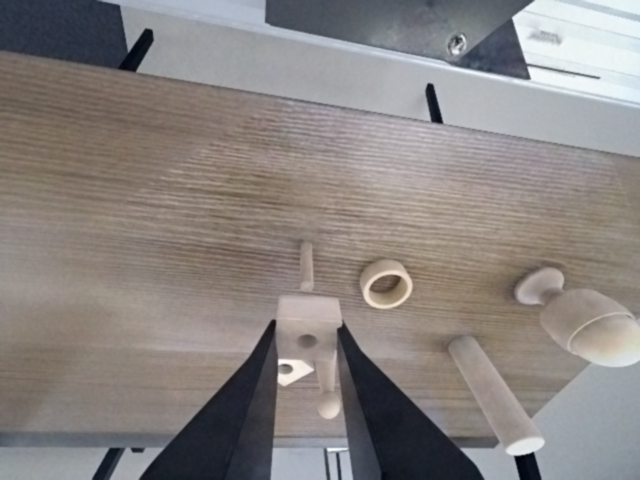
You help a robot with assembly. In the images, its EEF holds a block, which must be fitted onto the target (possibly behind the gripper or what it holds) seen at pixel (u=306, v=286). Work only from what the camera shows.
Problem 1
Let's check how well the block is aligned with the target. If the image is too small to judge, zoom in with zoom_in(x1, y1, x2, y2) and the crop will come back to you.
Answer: zoom_in(250, 250, 350, 350)
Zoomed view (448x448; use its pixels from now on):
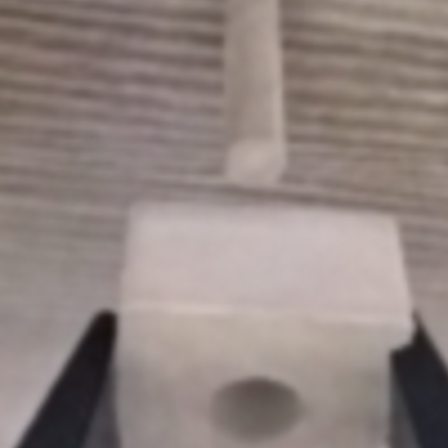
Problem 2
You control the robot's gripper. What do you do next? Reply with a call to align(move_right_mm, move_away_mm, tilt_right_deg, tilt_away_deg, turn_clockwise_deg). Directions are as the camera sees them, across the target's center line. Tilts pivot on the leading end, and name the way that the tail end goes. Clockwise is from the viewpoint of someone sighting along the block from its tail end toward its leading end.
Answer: align(0.2, 0.4, -1, -1, 0)
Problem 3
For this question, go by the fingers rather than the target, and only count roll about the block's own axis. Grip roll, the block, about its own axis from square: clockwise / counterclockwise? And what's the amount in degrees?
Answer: Clockwise, 10 deg
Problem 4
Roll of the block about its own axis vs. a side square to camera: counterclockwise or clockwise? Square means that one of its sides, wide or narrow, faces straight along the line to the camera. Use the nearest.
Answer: Clockwise
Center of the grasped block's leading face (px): [253, 297]
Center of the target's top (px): [253, 165]
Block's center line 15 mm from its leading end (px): [255, 406]
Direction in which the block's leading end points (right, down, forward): [-0.07, -0.50, 0.87]
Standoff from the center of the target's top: 24 mm
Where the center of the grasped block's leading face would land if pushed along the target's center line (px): [252, 163]
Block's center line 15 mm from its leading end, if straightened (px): [253, 405]
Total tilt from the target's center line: 1 deg
